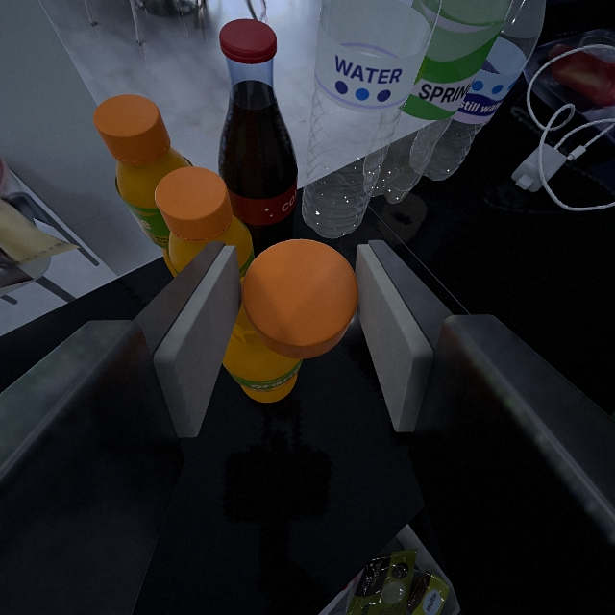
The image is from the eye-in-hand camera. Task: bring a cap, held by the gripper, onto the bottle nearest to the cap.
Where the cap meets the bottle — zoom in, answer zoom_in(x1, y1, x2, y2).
zoom_in(160, 190, 450, 480)
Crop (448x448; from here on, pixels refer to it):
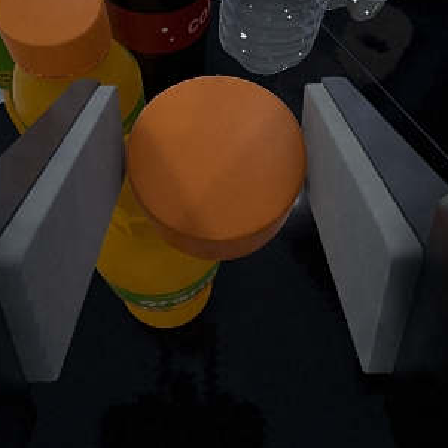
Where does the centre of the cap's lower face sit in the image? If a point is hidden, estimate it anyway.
(216, 183)
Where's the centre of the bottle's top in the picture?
(147, 175)
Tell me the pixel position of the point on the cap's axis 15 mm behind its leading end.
(216, 157)
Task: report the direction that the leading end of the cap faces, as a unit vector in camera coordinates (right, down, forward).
[-0.02, 0.32, 0.95]
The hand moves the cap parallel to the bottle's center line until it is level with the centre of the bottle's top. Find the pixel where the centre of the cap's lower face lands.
(211, 217)
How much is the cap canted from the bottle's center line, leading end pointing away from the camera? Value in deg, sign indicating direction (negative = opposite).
4
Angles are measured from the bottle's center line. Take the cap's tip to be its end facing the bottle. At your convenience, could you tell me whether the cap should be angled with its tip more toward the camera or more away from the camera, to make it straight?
Toward
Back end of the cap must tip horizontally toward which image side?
Right
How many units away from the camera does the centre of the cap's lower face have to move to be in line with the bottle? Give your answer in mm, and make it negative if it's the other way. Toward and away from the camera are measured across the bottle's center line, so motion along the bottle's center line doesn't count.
12
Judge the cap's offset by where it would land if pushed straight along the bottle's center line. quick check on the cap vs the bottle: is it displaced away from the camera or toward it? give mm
toward the camera, 12 mm
